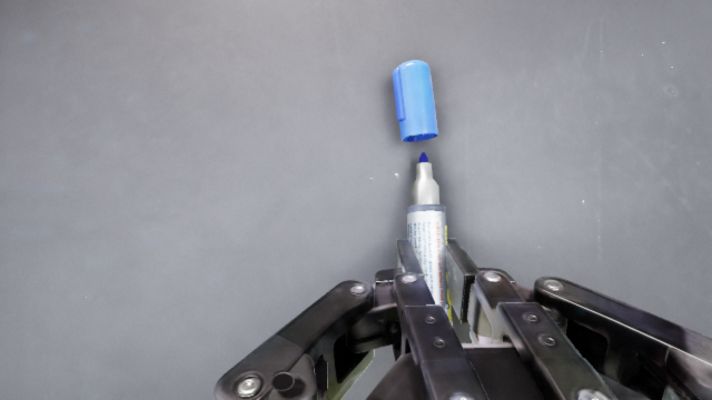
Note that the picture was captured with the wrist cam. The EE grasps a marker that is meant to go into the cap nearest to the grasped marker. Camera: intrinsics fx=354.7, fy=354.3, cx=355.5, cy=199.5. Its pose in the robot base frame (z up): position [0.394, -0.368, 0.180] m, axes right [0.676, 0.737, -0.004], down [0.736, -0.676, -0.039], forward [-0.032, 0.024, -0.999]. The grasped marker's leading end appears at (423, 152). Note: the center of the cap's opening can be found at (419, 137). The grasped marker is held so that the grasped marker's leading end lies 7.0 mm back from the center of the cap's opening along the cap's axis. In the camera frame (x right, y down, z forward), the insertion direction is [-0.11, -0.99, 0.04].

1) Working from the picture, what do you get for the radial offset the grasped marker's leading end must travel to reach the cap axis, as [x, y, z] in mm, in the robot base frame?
[-0.7, -1.0, 1.9]
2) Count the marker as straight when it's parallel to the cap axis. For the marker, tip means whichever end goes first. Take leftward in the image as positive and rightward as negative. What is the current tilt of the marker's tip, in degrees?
-4°
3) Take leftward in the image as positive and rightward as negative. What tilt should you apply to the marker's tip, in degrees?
4°
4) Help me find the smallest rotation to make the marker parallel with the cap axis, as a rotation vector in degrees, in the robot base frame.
[6, 8, 6]
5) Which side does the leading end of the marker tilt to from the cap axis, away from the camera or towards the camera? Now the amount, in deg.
11° away
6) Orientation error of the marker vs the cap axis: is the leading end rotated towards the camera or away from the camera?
away
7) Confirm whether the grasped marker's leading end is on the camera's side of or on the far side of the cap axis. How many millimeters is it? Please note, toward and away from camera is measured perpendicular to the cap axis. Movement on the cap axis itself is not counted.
Hard to tell from this view: somewhere between 3 mm to the camera's side and 9 mm to the far side. I'd look again from closer, or from another side.
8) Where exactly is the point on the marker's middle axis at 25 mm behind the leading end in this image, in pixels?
(425, 202)
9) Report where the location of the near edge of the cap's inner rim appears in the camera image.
(419, 135)
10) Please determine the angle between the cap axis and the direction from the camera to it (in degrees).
79
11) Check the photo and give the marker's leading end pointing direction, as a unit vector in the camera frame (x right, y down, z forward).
[-0.01, -0.98, 0.21]
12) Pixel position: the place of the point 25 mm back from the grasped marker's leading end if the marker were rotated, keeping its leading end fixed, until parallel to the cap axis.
(429, 203)
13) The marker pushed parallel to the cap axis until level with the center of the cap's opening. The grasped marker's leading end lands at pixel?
(421, 138)
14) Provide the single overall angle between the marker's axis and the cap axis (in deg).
12
